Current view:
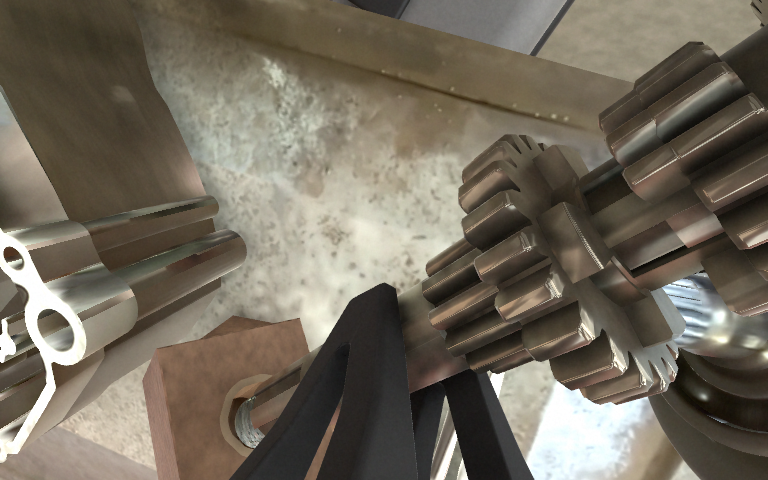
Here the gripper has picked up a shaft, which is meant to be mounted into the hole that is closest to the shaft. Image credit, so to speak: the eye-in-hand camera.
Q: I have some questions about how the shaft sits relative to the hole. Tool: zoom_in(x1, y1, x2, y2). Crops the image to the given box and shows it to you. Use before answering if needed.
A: zoom_in(200, 340, 340, 480)
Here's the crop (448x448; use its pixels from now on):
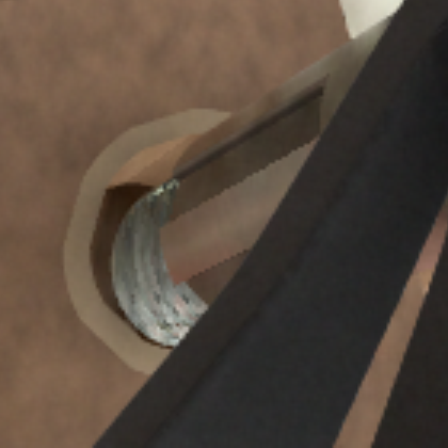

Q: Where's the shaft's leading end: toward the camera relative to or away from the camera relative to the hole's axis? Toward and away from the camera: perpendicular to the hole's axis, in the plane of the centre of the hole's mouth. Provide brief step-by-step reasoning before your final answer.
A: Leading end at x=182, y=263, hole at x=195, y=238
Gap along the axis ≈ 2.2 mm
Pushed straight in, it lands at x=177, y=266
Its miss has a component of 27.5 px toward the camera
Scale that way ≈ 9.52 px/mm
Offset = 27.5 / 9.52 = 2.9 mm
Final answer: toward

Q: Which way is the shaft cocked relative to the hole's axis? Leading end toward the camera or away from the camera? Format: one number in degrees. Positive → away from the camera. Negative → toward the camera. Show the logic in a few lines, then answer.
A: If it were straight, the shaft would be seen about 17° from end-on
It's seen about 28° from end-on
Its tail end leans 28 - 17 = 11° away from the camera, so its leading end points toward the camera
Final answer: -11

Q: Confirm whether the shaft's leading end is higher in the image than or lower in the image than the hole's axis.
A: lower

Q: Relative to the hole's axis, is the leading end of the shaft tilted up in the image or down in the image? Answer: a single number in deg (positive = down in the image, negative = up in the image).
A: 0

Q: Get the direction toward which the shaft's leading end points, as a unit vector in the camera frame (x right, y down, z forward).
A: [-0.63, 0.49, 0.61]

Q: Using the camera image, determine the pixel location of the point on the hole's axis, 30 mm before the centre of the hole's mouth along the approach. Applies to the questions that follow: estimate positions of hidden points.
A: x=288, y=188

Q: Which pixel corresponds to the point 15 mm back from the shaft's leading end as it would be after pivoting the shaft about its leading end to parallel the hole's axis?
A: x=226, y=242
